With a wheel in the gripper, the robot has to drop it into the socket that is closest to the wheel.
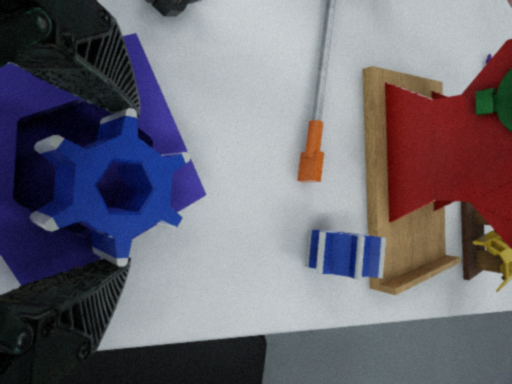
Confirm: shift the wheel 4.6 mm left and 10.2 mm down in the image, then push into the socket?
No. That move goes the wrong way. Move the wheel 4.6 mm left and 10.2 mm up in the image. Then slide it straight in.
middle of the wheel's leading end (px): (101, 185)
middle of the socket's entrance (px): (90, 166)
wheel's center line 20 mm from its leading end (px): (114, 186)
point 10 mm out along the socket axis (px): (96, 165)
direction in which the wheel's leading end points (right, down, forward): [-0.65, -0.03, 0.76]
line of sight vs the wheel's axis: 17°
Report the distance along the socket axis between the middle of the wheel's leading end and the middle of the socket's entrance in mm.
Hard to tell when looking along the axis: roughly 0 to 21 mm. A look from the side would help.
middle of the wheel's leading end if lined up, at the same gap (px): (91, 166)
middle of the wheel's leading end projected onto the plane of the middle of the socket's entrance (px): (100, 185)
